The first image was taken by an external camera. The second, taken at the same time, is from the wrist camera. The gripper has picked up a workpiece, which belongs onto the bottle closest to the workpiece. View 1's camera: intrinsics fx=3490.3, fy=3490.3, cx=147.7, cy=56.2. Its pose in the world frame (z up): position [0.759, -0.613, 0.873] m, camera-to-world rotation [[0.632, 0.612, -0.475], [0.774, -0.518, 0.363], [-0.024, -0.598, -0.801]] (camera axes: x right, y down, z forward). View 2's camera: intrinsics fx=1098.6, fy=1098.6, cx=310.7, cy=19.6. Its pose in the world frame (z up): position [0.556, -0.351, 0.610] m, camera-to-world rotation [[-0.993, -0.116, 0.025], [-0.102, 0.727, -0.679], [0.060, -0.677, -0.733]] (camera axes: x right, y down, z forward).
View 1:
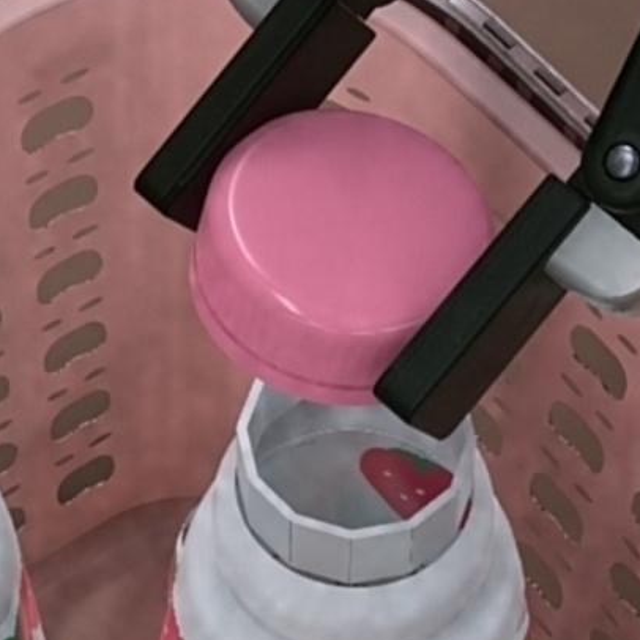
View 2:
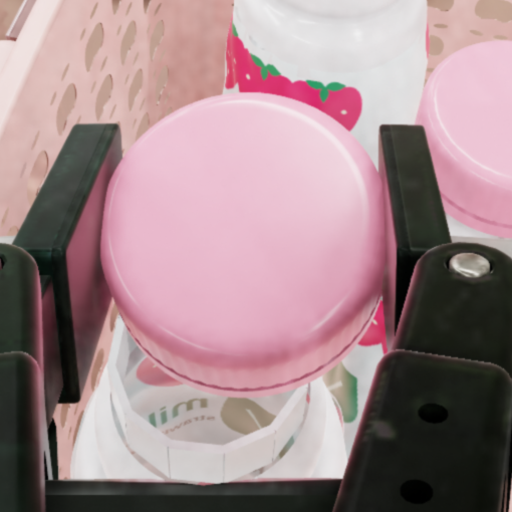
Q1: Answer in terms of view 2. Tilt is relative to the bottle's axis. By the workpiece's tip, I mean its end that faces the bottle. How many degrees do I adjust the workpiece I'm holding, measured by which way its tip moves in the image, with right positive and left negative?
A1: -3.9°
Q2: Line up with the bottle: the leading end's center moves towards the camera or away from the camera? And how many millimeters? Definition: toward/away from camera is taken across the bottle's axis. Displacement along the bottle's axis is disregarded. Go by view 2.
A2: 1 mm away
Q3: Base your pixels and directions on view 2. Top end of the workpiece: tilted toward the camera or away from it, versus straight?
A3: Toward
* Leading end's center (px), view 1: x=333, y=286
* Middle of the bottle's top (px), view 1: x=356, y=433
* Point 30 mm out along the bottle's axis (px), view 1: x=361, y=322
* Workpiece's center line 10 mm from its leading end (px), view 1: x=346, y=242
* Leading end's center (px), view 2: x=249, y=257
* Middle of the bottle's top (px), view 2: x=210, y=351
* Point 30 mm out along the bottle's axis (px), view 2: x=209, y=259
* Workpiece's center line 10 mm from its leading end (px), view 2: x=246, y=231
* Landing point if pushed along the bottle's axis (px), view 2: x=245, y=356
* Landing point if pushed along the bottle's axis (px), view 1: x=329, y=406
